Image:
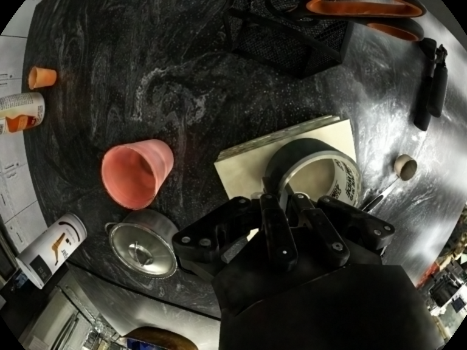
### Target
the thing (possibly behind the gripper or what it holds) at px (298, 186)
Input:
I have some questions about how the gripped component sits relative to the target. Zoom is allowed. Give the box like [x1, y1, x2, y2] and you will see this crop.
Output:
[170, 40, 410, 280]
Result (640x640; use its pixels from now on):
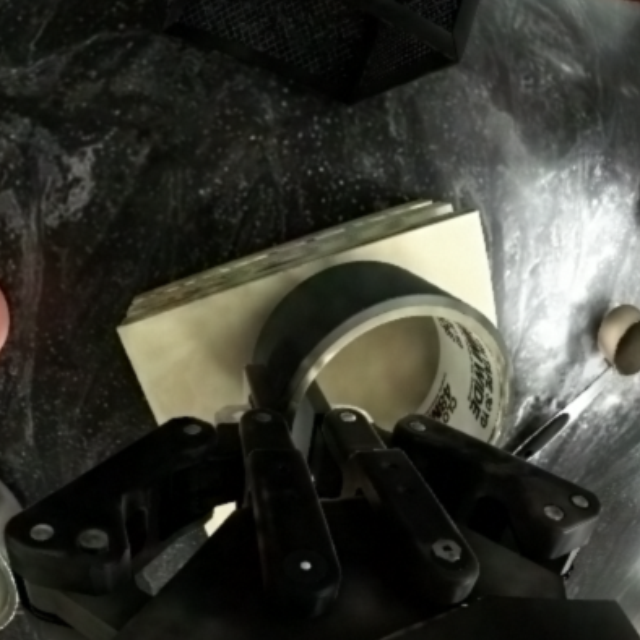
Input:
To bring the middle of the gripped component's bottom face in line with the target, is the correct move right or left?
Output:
left
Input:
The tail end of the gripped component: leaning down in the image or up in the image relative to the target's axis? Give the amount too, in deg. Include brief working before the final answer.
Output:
Leading end at (357, 366)
30 mm back along its center line: (383, 399)
If it were straight, that would be at (382, 397)
The difference has a component of 2.1 px down in the image
At about 2.63 px/mm, that's 2.1 / 2.63 = 0.8 mm
Its tail end leans asin(0.8 / 30) = 2° that way, so its leading end points up in the image
Answer: down, 2 deg
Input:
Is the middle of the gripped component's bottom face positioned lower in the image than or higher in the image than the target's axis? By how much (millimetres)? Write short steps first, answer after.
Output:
Leading end at (357, 366), target at (342, 389)
Gap along the axis ≈ 3.4 mm
Pushed straight on, it lands at (355, 363)
Its miss has a component of 26.9 px up in the image
Scale that way ≈ 2.26 px/mm
Offset = 26.9 / 2.26 = 11.9 mm
Answer: higher, 11.9 mm
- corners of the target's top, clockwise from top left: (115, 328), (480, 208), (506, 436), (206, 538)
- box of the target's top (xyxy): [115, 208, 506, 538]
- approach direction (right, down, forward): [0.04, -0.35, 0.93]
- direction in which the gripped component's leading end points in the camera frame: [0.03, -0.38, 0.93]
